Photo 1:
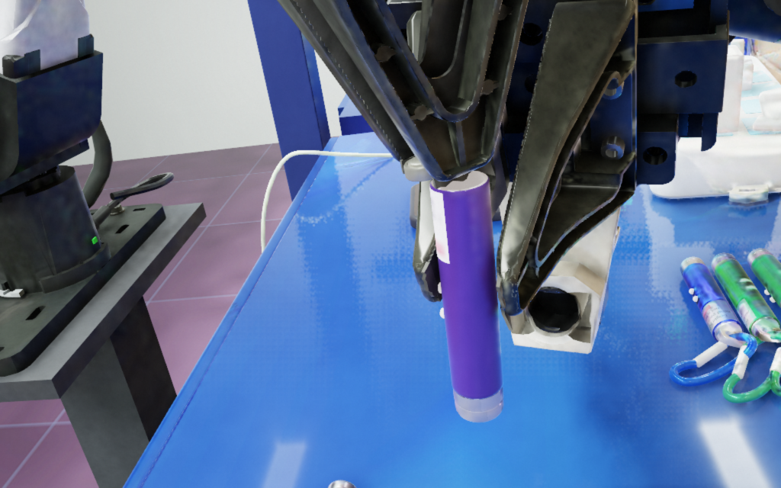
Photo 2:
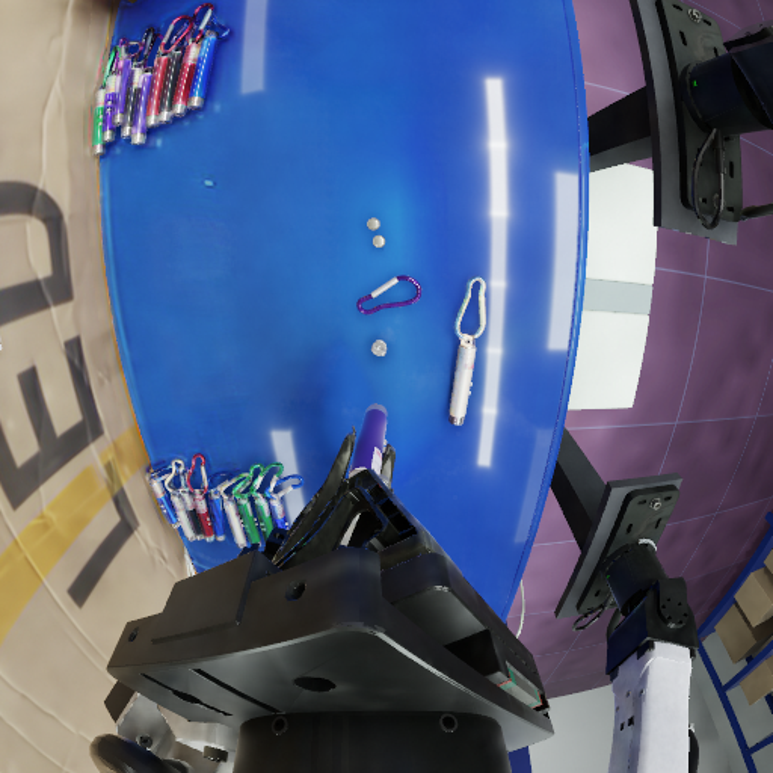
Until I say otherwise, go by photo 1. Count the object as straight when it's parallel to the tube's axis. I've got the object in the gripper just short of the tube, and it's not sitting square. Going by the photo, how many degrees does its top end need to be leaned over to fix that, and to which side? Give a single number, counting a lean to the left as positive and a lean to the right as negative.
-4°
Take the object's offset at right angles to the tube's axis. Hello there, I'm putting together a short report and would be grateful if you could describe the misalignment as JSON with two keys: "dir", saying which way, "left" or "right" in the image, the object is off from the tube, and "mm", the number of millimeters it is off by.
{"dir": "left", "mm": 6.9}
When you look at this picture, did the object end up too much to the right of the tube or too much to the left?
left
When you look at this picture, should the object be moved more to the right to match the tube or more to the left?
right
